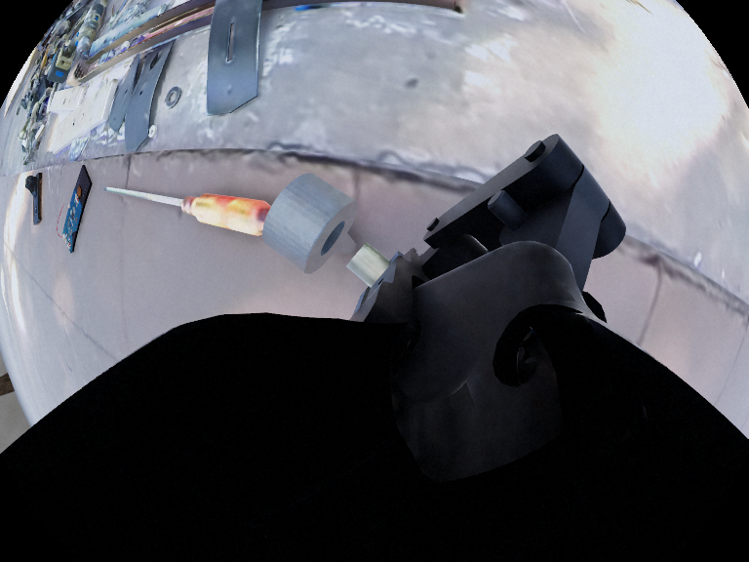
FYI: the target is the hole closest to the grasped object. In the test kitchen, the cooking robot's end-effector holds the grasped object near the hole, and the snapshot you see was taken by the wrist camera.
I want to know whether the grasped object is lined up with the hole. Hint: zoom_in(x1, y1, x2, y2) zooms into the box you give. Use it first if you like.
zoom_in(300, 210, 400, 310)
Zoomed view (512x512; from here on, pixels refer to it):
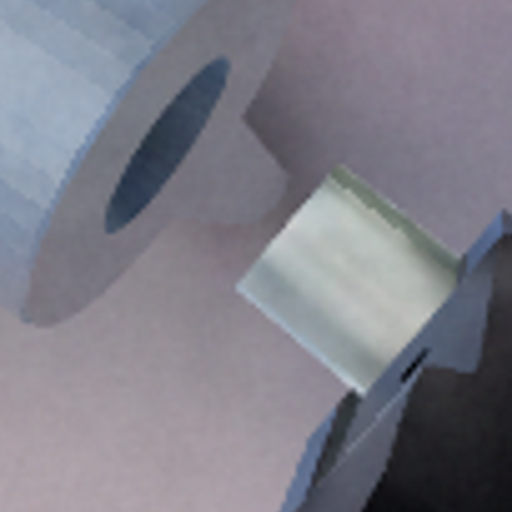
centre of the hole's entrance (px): (167,145)
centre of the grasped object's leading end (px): (287,225)
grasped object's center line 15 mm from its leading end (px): (404,322)
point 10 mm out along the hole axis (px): (249,201)
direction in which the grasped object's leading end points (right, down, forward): [-0.76, -0.64, -0.10]
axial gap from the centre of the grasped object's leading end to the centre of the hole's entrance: 14.2 mm
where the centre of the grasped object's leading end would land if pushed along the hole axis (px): (172,146)
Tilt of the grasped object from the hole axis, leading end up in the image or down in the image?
up
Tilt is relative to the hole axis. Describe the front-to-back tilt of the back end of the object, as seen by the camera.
Leaning away from the camera
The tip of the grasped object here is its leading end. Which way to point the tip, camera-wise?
Away from the camera.
